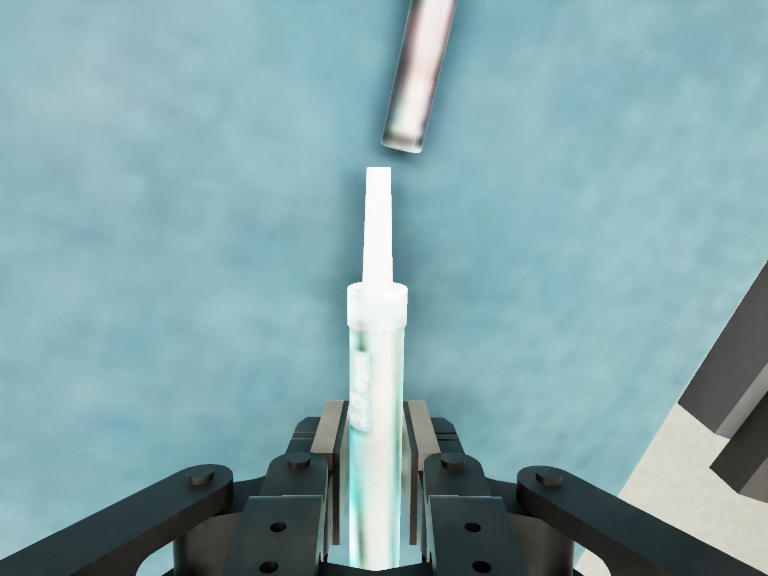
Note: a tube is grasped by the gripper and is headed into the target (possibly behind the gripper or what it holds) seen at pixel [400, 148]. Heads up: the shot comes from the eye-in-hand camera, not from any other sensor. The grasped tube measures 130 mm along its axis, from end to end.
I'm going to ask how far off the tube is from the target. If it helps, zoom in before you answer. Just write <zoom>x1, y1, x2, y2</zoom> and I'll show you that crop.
<zoom>290, 130, 450, 290</zoom>
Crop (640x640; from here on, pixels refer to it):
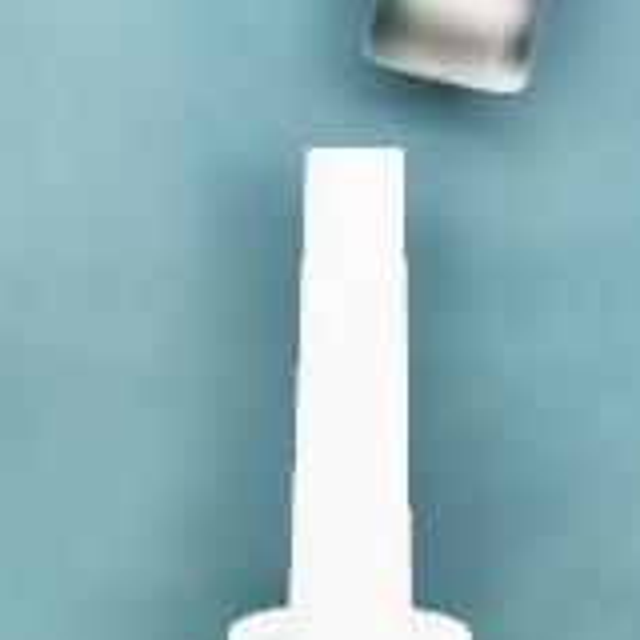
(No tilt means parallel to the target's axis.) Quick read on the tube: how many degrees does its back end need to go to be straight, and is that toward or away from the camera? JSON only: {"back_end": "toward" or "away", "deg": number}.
{"back_end": "away", "deg": 8}
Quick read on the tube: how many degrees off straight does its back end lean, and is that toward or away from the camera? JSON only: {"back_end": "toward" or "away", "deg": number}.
{"back_end": "toward", "deg": 8}
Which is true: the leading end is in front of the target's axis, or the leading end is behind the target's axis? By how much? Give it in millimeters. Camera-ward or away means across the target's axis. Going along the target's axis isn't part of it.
Hard to tell from this view: probably between 19.0 mm in front and 5.0 mm in front. A closer look or another angle would help.
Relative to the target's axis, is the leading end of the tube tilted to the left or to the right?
left
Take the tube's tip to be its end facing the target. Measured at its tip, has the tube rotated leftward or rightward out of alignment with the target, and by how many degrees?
Leftward, 12°
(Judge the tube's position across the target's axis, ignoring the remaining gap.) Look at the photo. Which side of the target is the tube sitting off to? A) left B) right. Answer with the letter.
A
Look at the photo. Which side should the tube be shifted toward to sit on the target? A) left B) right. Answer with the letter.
B
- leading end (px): [355, 149]
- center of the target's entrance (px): [442, 74]
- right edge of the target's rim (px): [510, 90]
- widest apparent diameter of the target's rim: 140 px
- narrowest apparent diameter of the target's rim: 11 px
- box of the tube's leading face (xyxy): [307, 148, 403, 150]
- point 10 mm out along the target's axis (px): [408, 222]
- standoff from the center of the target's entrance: 5.0 mm
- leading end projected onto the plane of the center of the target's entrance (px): [372, 69]
